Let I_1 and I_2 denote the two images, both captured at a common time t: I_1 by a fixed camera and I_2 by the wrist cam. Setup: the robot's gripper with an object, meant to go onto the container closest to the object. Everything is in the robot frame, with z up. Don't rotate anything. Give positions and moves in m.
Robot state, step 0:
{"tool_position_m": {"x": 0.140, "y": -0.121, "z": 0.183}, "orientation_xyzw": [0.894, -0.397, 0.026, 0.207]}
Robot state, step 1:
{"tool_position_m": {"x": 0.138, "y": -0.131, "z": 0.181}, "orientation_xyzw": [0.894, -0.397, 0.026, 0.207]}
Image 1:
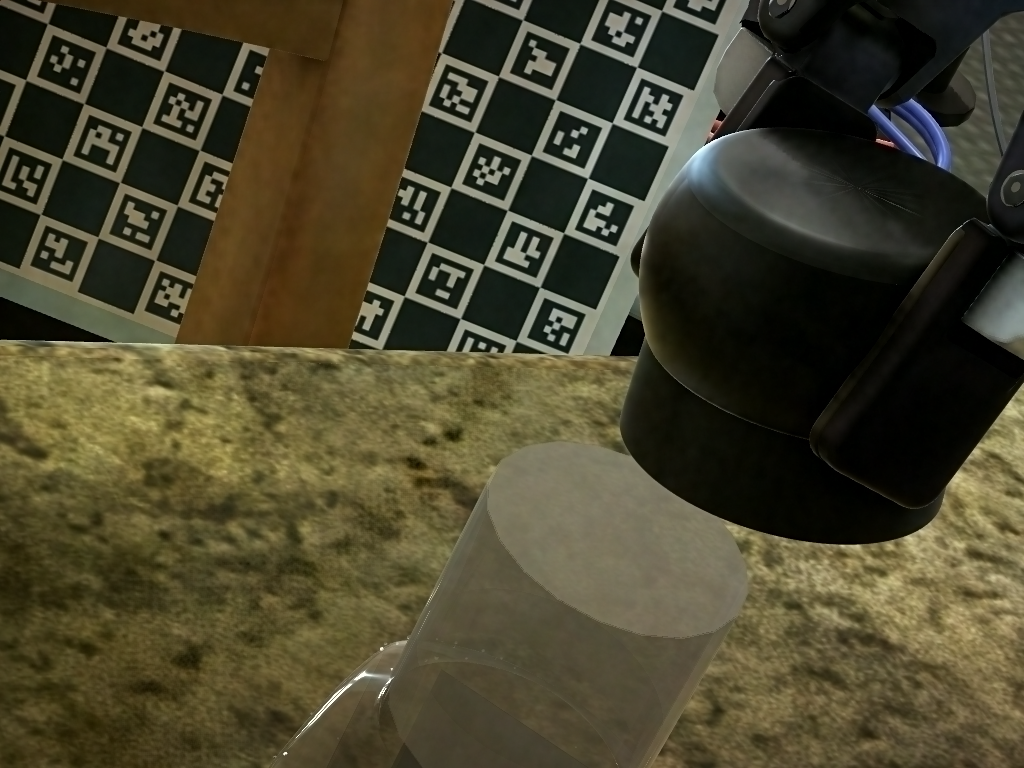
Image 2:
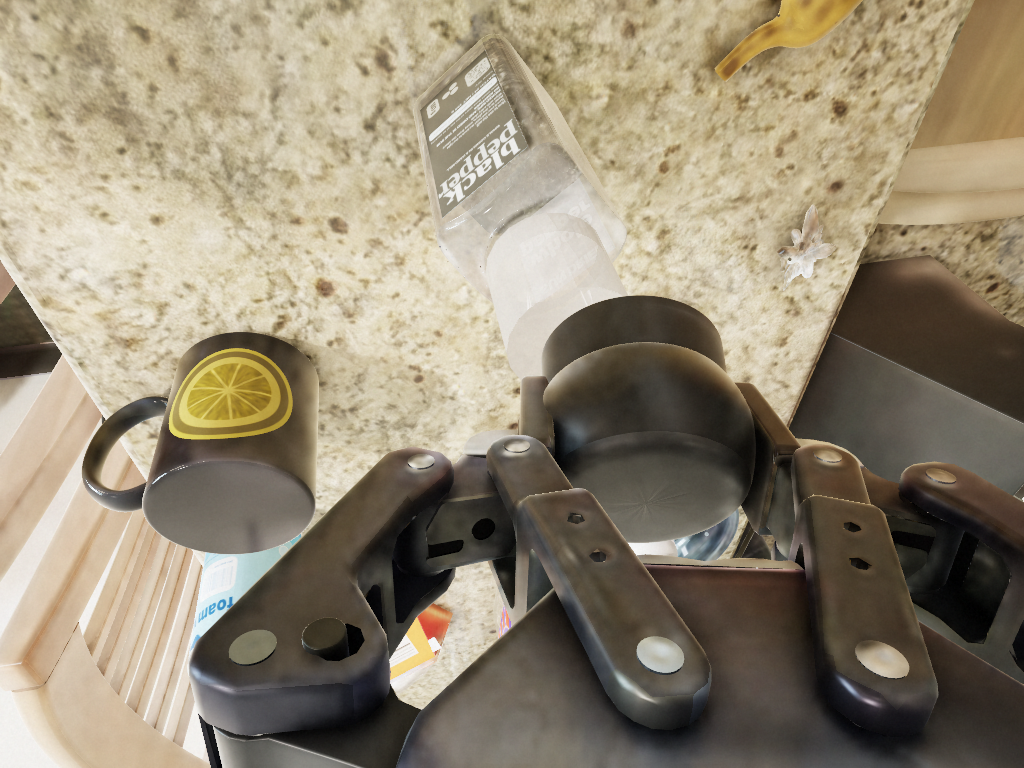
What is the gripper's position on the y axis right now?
-0.131 m
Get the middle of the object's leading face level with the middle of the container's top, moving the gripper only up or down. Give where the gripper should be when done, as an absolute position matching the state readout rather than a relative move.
{"x": 0.138, "y": -0.131, "z": 0.157}
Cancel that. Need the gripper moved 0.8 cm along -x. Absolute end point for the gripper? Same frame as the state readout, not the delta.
{"x": 0.130, "y": -0.131, "z": 0.181}
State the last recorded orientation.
[0.894, -0.397, 0.026, 0.207]
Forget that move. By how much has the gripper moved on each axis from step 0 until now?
{"x": -0.002, "y": -0.010, "z": -0.002}
